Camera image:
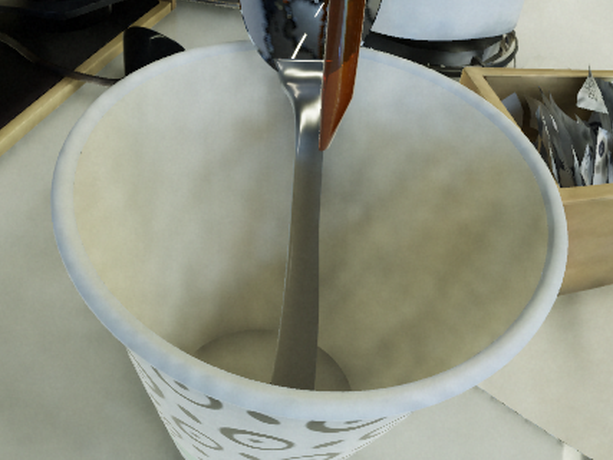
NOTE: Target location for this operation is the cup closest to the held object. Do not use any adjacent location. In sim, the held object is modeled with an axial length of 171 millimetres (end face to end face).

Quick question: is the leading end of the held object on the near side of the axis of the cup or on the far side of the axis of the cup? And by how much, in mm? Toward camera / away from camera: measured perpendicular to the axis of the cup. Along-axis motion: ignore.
0.3 mm to the far side
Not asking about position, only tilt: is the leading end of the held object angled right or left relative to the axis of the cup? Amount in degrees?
3° right
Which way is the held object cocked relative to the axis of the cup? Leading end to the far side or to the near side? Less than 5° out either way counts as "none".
none
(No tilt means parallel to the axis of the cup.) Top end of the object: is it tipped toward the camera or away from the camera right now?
away
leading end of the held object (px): (324, 148)
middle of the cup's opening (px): (322, 158)
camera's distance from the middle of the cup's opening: 8.7 cm
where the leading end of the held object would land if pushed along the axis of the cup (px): (323, 157)
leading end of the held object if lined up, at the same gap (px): (324, 149)
